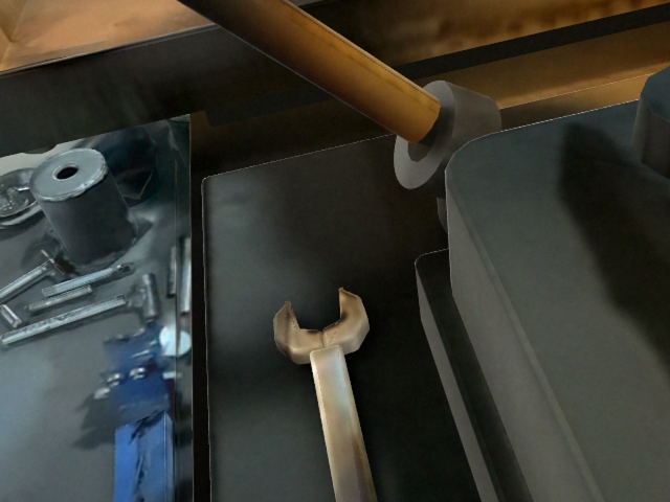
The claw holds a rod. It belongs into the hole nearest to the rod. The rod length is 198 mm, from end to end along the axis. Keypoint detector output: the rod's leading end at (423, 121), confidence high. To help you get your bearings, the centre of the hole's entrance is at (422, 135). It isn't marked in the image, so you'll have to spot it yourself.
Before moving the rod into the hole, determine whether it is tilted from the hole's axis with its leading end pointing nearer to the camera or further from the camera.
Nearer
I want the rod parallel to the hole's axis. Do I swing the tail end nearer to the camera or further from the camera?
Nearer
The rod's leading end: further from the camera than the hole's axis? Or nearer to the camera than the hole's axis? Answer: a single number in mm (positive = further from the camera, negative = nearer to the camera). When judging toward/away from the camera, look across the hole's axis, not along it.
-6
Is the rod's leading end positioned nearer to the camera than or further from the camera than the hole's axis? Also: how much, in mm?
Nearer, 6 mm
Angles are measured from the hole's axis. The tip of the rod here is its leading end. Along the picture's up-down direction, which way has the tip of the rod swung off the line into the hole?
Downward
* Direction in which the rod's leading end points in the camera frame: [0.83, 0.42, 0.37]
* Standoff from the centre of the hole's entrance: 4 mm
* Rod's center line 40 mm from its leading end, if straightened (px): (277, 73)
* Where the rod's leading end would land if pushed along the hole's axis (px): (437, 125)
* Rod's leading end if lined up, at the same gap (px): (409, 131)
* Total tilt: 13.7 degrees
